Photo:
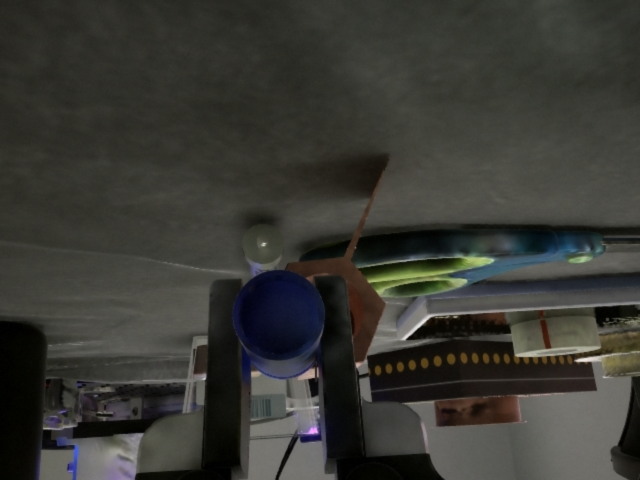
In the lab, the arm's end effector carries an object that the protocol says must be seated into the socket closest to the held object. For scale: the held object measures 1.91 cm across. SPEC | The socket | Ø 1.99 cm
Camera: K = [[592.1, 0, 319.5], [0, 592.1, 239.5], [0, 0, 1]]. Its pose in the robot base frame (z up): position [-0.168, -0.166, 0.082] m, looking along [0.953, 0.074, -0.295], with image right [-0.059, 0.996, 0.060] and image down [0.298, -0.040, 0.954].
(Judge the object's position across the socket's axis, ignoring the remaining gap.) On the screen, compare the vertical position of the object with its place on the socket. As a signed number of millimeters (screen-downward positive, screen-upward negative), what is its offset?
+7.8 mm

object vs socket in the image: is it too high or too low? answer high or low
low

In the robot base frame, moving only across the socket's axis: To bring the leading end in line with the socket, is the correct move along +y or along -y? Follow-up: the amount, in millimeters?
11.0 mm +y

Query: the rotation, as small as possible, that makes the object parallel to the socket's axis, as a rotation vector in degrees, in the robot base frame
[0, 1, -1]

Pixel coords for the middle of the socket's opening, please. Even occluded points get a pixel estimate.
(325, 311)

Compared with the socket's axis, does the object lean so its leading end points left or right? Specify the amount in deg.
1° right

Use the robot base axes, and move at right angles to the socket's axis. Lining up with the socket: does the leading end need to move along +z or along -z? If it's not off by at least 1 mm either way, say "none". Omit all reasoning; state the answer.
-z

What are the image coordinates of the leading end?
(283, 340)

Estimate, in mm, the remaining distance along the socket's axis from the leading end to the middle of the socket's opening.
Unclear from nearly end-on: roughly 0 to 6 mm. A look from the side would help.

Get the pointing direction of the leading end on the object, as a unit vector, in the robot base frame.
[1.00, 0.02, 0.01]

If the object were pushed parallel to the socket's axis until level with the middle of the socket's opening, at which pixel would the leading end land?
(283, 341)

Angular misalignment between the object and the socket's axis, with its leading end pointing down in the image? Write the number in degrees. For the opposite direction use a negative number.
0

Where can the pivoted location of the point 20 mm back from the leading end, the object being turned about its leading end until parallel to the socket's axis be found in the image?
(283, 327)
